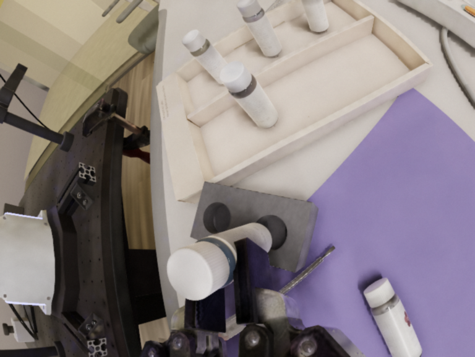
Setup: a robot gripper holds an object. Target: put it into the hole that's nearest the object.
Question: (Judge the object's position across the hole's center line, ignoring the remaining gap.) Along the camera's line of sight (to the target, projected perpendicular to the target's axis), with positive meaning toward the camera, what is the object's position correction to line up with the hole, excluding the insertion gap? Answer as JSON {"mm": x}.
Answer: {"mm": 6.4}
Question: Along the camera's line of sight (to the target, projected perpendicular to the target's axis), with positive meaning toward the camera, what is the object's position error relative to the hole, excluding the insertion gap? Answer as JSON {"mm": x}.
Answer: {"mm": -6.4}
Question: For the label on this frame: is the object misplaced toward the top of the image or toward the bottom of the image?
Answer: Bottom
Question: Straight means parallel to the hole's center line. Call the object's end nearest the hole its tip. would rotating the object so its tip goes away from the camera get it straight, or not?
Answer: no
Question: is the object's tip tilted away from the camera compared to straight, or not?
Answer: yes
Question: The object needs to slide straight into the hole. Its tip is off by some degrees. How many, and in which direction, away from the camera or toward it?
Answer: 3.5 degrees, away from the camera.
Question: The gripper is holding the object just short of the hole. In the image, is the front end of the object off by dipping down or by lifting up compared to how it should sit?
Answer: up
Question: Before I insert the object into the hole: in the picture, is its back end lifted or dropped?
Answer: Dropped
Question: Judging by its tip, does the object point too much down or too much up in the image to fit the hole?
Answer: up
